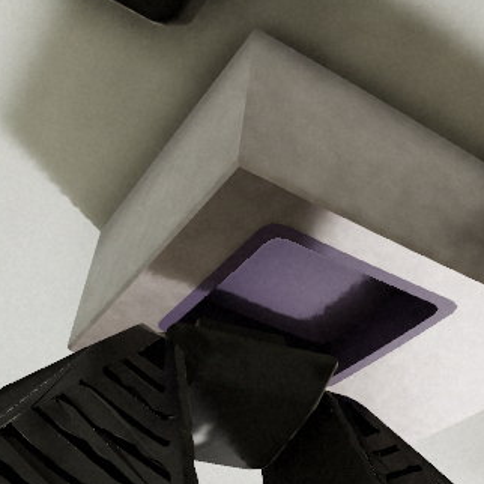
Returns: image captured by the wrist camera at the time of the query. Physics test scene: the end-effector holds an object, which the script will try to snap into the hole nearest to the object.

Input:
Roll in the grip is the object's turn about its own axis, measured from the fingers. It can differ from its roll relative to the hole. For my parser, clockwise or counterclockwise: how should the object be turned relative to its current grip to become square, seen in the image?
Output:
clockwise

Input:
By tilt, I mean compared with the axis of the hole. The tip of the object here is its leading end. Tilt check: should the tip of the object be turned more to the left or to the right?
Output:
right

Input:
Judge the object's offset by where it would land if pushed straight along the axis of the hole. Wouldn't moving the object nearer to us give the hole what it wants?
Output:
No

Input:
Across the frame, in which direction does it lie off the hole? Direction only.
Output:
left

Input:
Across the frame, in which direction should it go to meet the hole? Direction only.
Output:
right

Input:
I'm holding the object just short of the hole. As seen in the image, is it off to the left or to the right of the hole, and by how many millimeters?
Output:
To the left, 8.3 mm

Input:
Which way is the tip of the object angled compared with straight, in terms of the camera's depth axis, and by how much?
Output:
Away from the camera, 12°

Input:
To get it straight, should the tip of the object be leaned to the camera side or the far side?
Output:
Lean it 12° to the camera side.

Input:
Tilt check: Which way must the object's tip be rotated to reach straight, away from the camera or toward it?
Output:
The tip must be rotated 12° toward the camera.

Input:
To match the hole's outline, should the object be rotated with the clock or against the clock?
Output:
with
